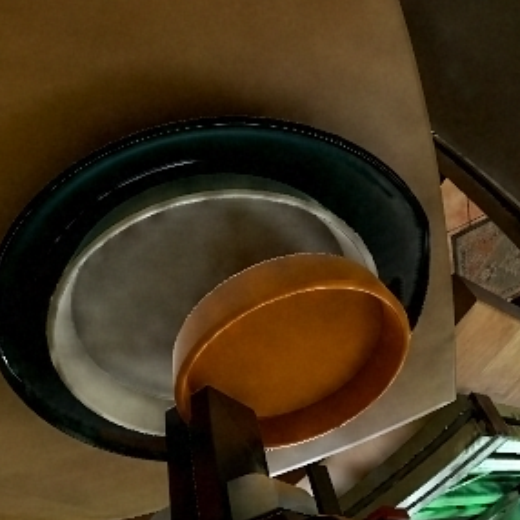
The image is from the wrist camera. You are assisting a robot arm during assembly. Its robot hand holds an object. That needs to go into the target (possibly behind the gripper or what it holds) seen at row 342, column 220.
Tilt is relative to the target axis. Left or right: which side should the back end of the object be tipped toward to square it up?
Left
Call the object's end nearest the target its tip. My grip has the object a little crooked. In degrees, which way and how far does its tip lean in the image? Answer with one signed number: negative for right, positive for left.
3°
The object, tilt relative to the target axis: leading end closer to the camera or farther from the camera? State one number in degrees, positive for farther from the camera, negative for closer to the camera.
1
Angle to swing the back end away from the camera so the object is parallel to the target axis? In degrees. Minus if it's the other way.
1
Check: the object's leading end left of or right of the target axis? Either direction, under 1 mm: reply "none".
right
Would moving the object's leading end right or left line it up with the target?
left
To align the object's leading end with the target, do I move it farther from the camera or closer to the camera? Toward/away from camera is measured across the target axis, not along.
farther
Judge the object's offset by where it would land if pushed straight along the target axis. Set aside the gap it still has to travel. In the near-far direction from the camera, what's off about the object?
It's too near the camera.
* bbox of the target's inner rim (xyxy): [56, 198, 372, 431]
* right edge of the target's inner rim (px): [374, 299]
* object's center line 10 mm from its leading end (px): [297, 375]
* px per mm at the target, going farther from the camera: 2.4
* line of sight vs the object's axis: 49°
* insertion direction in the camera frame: [-0.12, -0.60, 0.79]
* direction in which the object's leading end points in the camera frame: [-0.17, -0.57, 0.80]
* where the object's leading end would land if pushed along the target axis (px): [276, 319]
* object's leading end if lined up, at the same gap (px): [226, 370]
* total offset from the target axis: 16.6 mm
